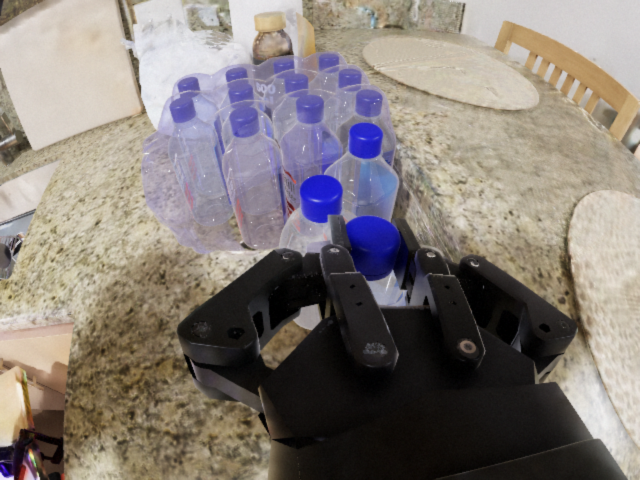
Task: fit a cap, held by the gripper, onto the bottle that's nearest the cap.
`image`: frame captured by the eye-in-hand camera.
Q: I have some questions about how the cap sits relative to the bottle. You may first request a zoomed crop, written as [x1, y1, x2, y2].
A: [320, 180, 470, 330]
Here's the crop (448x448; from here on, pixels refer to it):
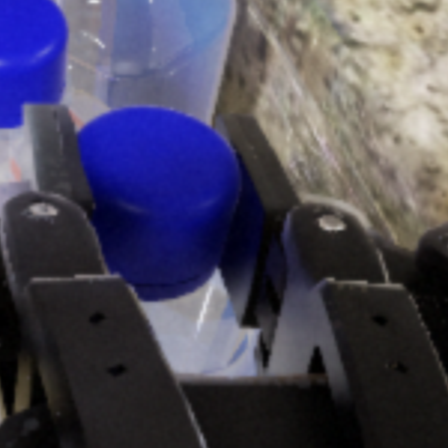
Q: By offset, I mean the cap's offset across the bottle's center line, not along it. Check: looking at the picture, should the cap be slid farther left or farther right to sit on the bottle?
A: Farther right
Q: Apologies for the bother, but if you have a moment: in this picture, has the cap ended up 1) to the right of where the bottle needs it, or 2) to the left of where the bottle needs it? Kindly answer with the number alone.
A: 2
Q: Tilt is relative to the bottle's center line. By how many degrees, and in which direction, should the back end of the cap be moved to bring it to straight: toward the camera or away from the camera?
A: 10°, toward the camera
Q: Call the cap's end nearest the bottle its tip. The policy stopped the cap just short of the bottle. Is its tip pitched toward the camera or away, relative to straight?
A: Its tip is pitched toward the camera.
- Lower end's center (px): (139, 240)
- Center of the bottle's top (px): (203, 274)
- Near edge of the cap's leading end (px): (122, 299)
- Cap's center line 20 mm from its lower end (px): (157, 153)
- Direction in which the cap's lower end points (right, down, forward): [-0.05, 0.74, 0.67]
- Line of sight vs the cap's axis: 46°
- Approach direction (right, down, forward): [0.01, 0.62, 0.78]
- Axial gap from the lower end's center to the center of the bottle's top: 6 mm
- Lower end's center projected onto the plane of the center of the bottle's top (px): (135, 259)
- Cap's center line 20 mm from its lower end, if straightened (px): (153, 168)
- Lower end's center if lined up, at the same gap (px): (209, 254)
